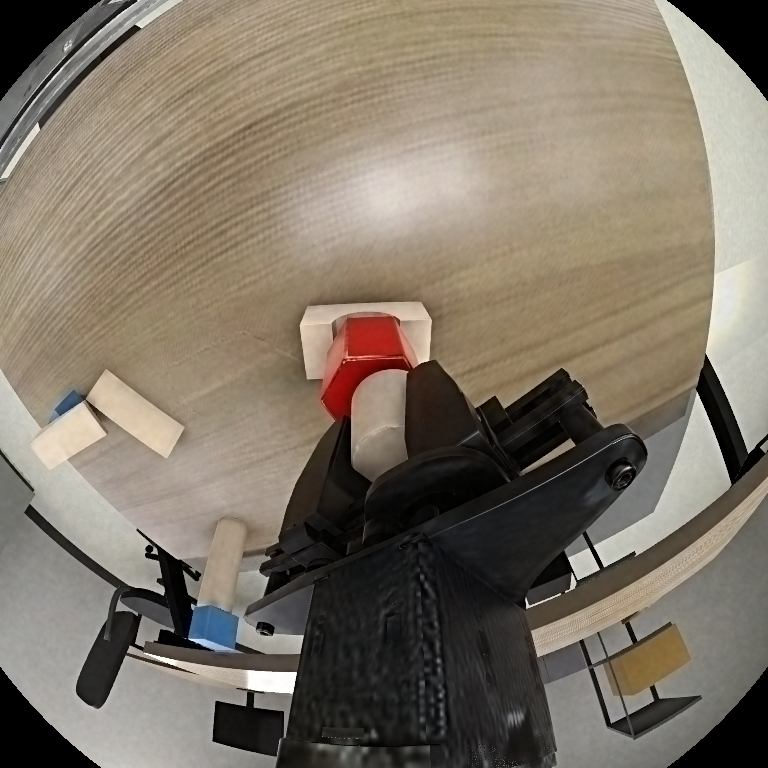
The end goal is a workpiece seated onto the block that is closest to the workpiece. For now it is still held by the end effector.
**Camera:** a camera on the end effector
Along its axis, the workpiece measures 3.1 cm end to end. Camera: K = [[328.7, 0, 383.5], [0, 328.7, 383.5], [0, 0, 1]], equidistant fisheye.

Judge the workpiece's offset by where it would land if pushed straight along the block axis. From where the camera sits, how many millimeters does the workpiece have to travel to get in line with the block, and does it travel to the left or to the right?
6 mm, to the left
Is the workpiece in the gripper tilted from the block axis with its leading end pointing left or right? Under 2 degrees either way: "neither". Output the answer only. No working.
neither
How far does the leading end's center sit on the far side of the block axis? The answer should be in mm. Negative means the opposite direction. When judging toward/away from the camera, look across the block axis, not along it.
-1
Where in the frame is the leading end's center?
(391, 402)
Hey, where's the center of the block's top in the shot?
(375, 401)
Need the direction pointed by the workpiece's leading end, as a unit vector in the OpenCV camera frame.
[-0.07, -0.52, 0.85]
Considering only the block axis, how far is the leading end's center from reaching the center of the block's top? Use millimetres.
3 mm
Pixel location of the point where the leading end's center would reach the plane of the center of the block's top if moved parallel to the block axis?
(390, 398)
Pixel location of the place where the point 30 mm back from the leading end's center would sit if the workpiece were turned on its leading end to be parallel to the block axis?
(401, 461)
